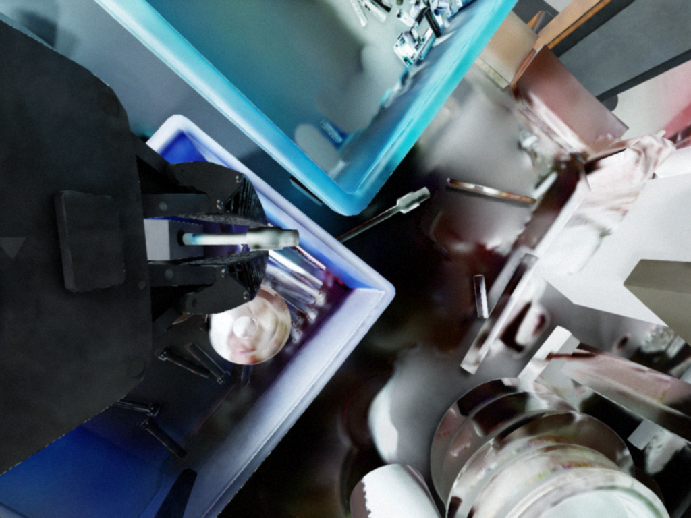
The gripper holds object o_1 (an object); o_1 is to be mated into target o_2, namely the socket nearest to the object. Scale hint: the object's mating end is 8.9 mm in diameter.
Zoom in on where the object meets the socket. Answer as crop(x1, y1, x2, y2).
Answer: crop(140, 180, 240, 280)
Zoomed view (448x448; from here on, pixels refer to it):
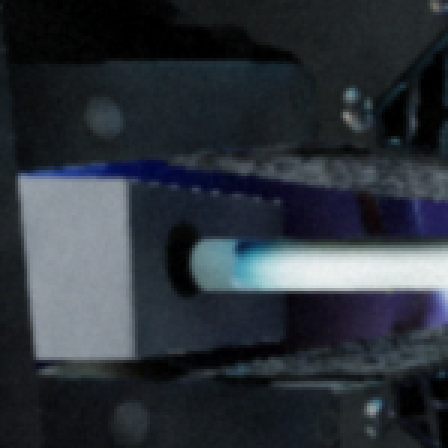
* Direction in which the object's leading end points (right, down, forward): [-1.00, 0.01, 0.06]
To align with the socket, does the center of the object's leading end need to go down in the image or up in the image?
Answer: Up
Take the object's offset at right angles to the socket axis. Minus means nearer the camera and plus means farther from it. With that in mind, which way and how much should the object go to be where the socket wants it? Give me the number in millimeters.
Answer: -2.5 mm
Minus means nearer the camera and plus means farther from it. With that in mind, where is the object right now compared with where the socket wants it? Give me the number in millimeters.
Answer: +2.5 mm
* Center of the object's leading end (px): (208, 265)
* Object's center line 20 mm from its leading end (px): (318, 263)
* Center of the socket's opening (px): (186, 259)
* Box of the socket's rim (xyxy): [165, 221, 205, 298]
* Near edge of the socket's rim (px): (165, 259)
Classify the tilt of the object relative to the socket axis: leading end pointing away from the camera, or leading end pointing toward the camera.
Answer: Away
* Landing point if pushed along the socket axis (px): (193, 265)
